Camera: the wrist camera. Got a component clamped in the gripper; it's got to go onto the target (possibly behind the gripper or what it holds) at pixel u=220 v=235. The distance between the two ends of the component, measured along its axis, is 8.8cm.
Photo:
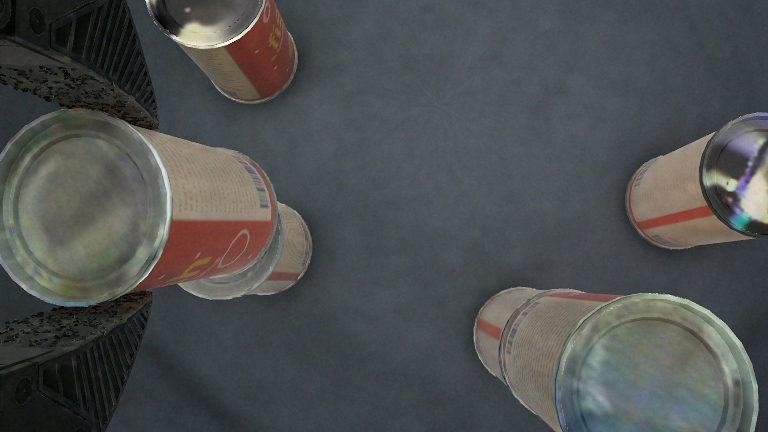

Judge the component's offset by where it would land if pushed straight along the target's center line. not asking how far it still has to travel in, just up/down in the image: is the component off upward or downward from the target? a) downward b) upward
b
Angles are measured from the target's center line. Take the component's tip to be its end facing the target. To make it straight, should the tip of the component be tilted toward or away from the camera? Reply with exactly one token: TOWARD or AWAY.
AWAY
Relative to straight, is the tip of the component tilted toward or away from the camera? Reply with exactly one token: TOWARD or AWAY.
TOWARD
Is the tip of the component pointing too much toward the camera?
Yes
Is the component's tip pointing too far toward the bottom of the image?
No
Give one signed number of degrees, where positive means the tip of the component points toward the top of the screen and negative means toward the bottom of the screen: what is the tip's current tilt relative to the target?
7.2
